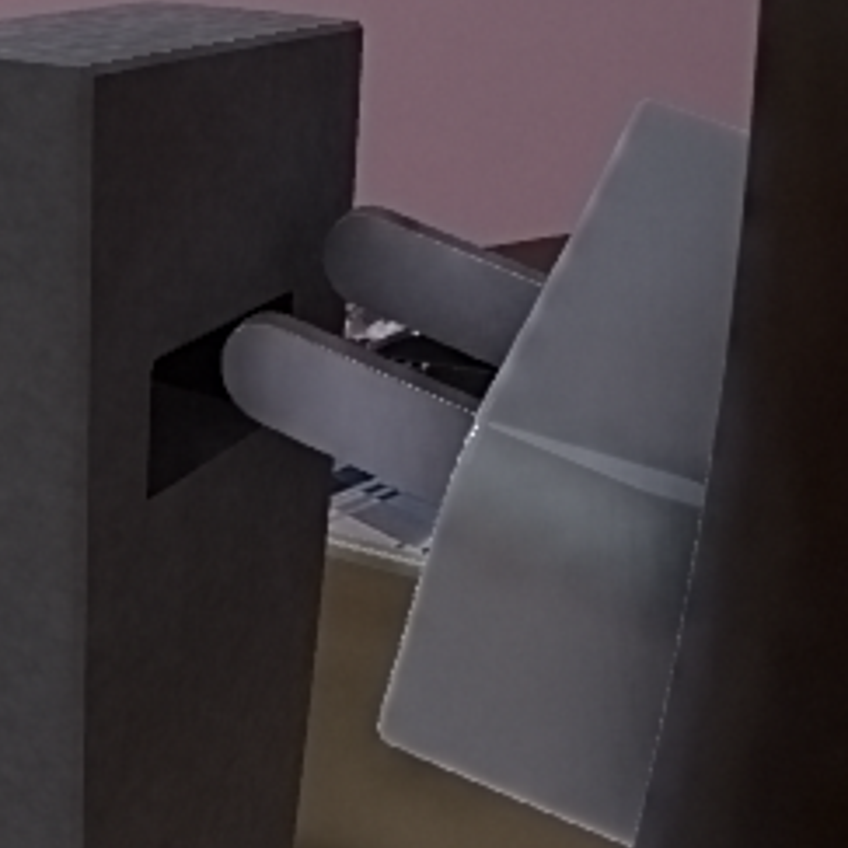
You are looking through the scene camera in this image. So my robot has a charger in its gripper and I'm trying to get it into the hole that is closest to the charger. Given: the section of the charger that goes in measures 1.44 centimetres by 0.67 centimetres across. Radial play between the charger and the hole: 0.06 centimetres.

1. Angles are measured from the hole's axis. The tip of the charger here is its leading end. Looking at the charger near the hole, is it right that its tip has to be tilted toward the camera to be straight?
No

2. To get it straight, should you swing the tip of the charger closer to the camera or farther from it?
farther

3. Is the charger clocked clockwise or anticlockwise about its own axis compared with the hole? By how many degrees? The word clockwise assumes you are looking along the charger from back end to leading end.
14° anticlockwise

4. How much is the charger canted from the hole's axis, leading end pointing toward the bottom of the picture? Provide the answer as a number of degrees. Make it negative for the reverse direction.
-7

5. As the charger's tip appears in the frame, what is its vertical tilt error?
Tip tilted up

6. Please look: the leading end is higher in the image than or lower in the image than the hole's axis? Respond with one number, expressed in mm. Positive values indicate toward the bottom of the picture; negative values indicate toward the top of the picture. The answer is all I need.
-5.8

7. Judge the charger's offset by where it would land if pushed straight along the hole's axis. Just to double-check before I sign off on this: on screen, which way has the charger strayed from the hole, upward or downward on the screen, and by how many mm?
Upward, 5.8 mm
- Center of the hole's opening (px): (225, 388)
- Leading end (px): (276, 292)
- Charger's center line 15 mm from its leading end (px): (534, 388)
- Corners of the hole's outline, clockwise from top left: (151, 360), (293, 288), (285, 411), (146, 501)
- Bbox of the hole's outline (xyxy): [146, 288, 293, 501]
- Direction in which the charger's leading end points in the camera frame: [-0.85, -0.34, 0.39]
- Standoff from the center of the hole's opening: 2.0 mm
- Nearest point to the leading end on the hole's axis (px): (256, 396)
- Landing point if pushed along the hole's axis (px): (244, 285)
